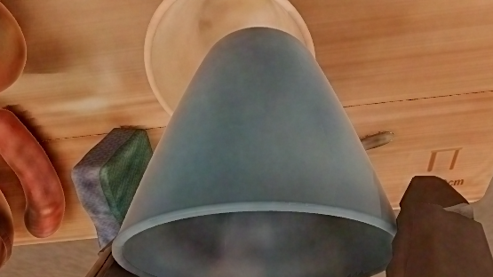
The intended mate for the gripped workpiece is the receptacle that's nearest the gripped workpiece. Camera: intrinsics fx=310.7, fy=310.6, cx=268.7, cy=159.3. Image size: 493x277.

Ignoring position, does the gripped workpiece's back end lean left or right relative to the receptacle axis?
Right

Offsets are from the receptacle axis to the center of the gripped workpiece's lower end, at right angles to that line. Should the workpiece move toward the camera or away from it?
away

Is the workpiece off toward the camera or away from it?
toward

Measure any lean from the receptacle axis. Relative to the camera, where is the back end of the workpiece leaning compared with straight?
Away from the camera
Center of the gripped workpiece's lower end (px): x=260, y=74
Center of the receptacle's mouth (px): x=231, y=74
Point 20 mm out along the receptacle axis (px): x=228, y=91
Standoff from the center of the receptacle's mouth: 25.6 mm
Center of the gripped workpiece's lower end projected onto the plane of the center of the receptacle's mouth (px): x=259, y=53
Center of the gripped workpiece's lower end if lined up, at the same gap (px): x=227, y=96
